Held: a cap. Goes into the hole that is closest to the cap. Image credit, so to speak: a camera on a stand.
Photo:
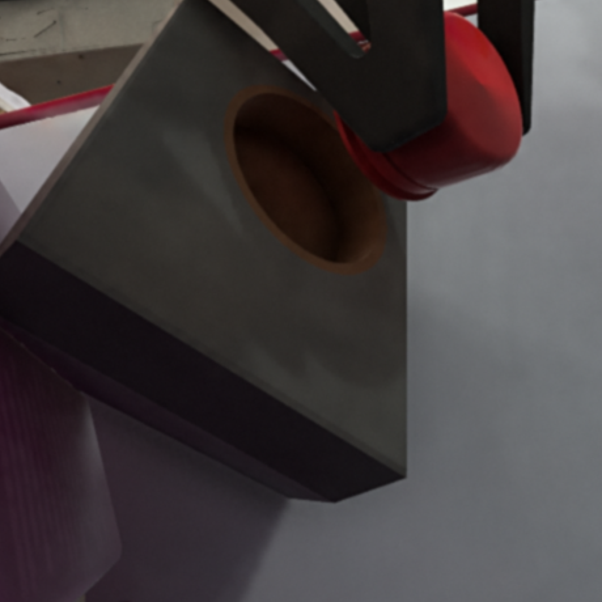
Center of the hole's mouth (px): (311, 173)
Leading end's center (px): (389, 121)
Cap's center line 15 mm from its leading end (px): (452, 93)
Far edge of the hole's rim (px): (349, 145)
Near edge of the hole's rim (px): (262, 209)
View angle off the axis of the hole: 57°
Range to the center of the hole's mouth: 12.3 cm
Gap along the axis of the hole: 16.4 mm
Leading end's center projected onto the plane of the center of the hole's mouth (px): (331, 164)
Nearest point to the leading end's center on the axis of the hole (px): (371, 128)
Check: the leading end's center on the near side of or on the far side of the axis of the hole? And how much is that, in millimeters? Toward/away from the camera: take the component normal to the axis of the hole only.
8.2 mm to the far side
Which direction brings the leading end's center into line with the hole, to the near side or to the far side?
Near side
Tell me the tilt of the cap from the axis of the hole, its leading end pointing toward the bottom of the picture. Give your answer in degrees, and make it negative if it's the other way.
-10
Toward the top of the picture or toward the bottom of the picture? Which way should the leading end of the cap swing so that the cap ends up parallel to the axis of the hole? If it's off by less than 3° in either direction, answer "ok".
Down
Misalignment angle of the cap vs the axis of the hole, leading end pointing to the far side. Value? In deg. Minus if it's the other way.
11
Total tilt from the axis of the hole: 15°
